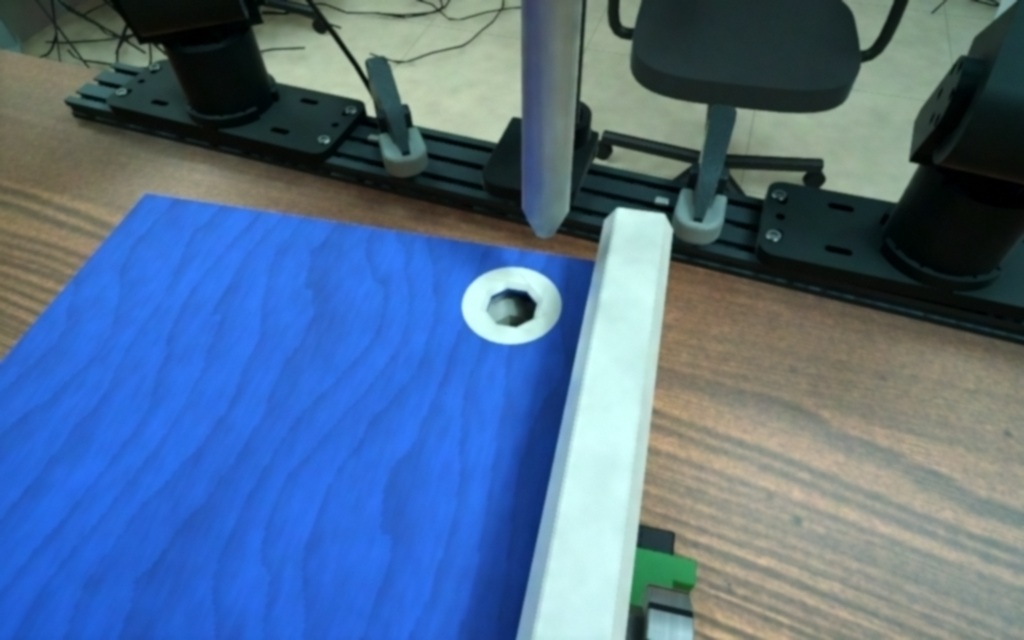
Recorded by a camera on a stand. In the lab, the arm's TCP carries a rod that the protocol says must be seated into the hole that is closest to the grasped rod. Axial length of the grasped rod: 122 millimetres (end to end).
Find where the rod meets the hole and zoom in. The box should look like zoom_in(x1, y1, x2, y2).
zoom_in(360, 80, 710, 430)
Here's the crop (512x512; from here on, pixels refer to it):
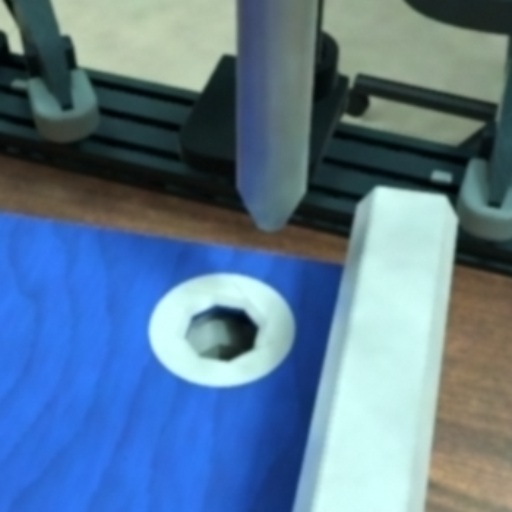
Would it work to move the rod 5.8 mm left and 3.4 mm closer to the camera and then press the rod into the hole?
No. Tilt the rod's upper end 2° closer to the camera, pivoting on its bottom. Then make that move, and slide it straight in.
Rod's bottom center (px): (270, 223)
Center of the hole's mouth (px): (222, 327)
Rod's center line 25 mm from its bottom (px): (275, 25)
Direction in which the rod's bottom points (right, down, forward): [0.02, 0.65, 0.76]
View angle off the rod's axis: 48°
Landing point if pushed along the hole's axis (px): (268, 306)
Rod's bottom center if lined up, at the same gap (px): (219, 245)
